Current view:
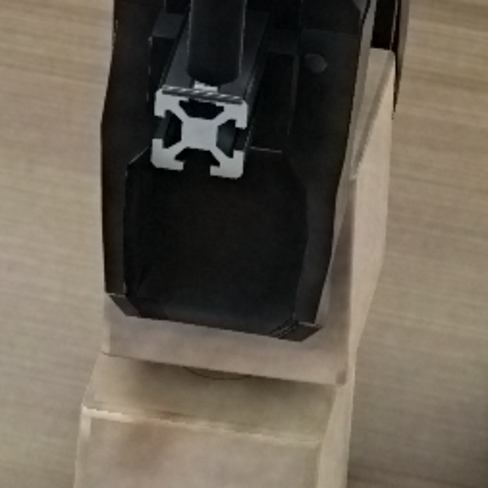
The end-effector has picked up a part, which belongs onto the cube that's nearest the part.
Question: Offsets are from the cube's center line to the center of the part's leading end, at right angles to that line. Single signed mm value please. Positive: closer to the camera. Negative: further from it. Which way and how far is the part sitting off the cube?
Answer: -1.8

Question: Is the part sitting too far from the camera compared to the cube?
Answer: Yes

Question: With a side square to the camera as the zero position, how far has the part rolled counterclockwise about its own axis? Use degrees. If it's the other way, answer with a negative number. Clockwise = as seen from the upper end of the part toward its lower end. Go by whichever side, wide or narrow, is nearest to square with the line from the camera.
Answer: -7

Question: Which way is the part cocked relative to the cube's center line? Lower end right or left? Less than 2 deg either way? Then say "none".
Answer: none

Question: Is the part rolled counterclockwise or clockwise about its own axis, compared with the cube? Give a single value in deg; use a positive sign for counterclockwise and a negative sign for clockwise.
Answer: 0

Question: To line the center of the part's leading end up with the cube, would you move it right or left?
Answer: left

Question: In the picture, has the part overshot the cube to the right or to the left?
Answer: It has overshot to the right.

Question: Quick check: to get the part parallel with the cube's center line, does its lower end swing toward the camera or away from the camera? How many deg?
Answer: away, 1 deg

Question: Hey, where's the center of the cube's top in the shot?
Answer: [222, 351]

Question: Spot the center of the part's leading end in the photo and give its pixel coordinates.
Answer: [244, 305]

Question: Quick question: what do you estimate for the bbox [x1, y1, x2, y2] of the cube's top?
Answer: [78, 264, 362, 443]

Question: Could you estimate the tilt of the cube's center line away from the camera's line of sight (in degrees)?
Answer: 56 deg

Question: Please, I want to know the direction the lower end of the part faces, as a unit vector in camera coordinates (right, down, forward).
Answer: [-0.02, 0.85, 0.53]

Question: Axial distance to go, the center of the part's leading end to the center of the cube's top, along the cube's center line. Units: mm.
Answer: 5.7 mm

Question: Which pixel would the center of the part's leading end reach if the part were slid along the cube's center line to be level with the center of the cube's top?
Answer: [241, 344]

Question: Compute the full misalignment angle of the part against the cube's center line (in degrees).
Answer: 1 deg

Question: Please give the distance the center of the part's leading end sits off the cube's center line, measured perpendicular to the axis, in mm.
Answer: 2.8 mm
